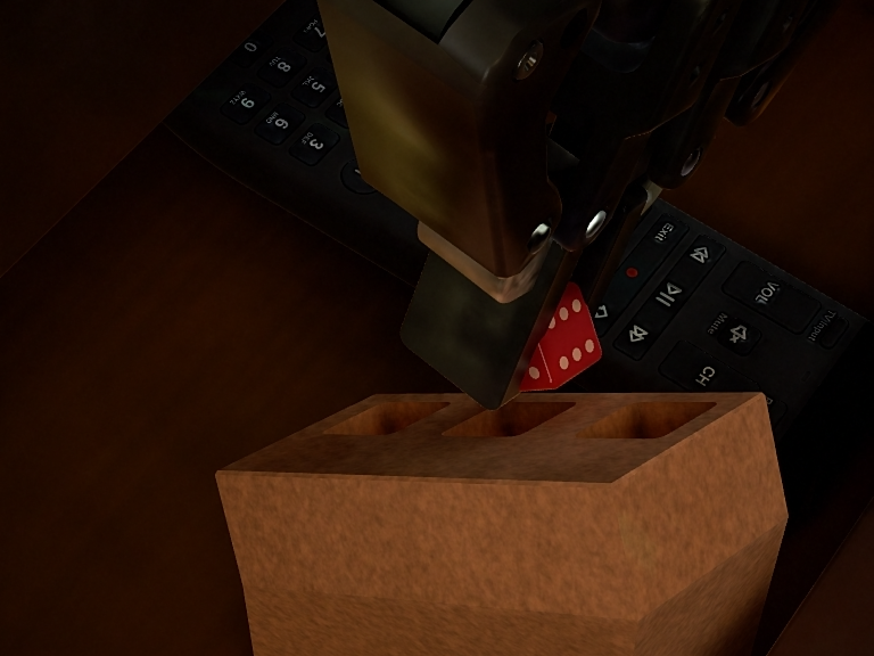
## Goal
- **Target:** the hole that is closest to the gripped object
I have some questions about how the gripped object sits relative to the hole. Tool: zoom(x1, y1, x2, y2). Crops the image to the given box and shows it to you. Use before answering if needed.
zoom(410, 180, 770, 540)
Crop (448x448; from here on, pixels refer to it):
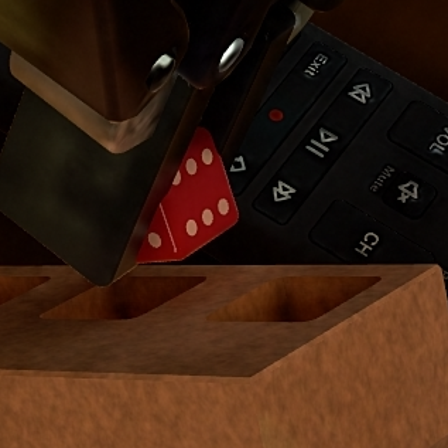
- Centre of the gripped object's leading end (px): (174, 245)
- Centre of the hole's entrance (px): (123, 297)
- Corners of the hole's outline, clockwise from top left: (32, 318), (114, 276), (213, 276), (133, 320)
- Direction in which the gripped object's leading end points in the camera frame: [0.31, 0.92, 0.22]
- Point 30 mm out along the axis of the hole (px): (75, 78)
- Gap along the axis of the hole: 5.8 mm
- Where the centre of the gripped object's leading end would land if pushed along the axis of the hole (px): (183, 287)
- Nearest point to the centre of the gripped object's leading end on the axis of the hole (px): (114, 255)
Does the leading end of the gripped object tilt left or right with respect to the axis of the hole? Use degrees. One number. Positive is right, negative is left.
6
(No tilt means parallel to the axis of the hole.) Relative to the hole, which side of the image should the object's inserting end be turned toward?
Left
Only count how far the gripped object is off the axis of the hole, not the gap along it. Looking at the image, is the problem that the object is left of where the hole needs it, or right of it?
It's right of it.
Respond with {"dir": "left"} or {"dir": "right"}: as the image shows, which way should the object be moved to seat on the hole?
{"dir": "left"}
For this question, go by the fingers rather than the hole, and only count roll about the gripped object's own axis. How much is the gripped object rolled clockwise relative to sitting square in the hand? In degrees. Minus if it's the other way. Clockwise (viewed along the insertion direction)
2
